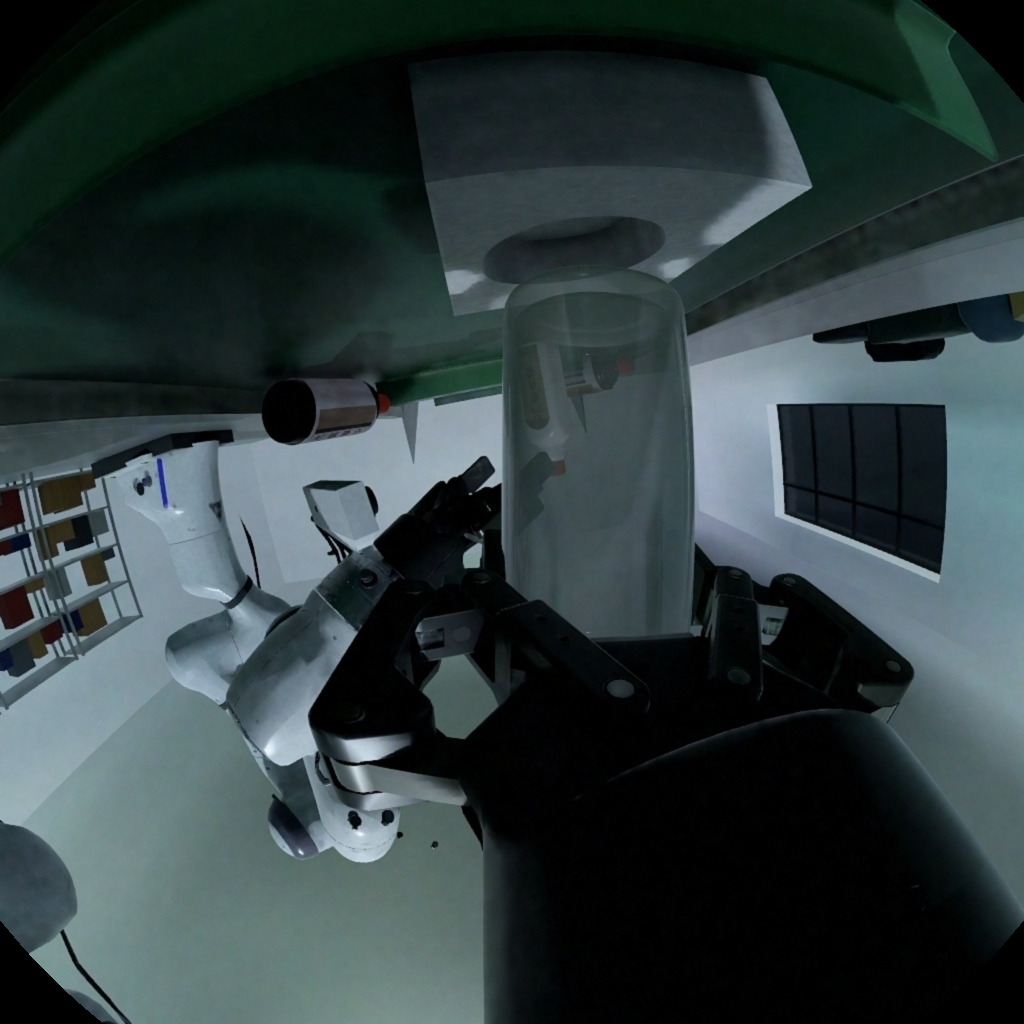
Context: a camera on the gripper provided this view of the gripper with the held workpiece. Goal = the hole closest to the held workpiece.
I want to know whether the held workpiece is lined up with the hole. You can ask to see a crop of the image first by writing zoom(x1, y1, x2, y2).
zoom(310, 190, 900, 780)
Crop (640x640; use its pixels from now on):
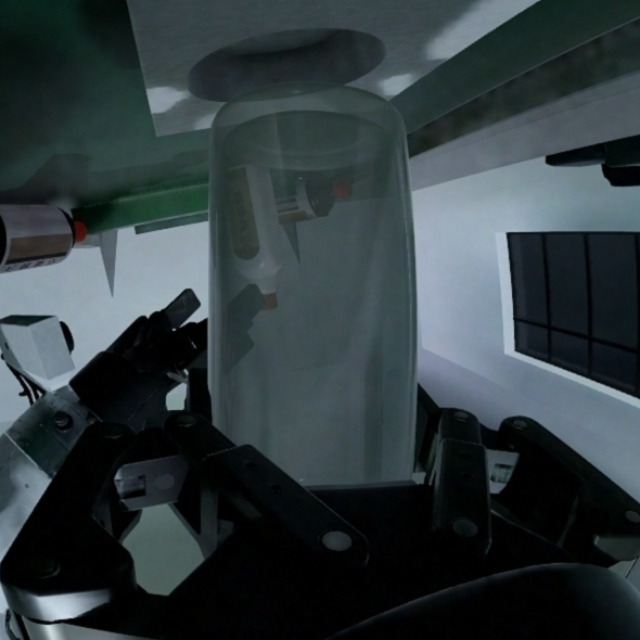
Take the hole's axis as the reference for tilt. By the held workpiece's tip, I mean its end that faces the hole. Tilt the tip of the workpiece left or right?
Left
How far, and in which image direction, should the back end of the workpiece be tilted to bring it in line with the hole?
7° to the right
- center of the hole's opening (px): [286, 70]
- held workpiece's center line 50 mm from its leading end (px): [311, 267]
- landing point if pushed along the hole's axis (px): [295, 76]
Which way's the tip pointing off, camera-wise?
Away from the camera.
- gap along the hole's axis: 1.8 cm
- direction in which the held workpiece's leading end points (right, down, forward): [0.00, -1.00, -0.01]
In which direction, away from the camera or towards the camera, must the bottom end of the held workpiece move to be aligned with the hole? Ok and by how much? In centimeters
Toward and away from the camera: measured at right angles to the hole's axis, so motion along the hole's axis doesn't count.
towards, 0.9 cm
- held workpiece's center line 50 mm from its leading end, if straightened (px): [330, 267]
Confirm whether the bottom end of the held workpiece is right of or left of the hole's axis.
right
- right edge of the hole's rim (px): [387, 56]
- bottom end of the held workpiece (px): [306, 125]
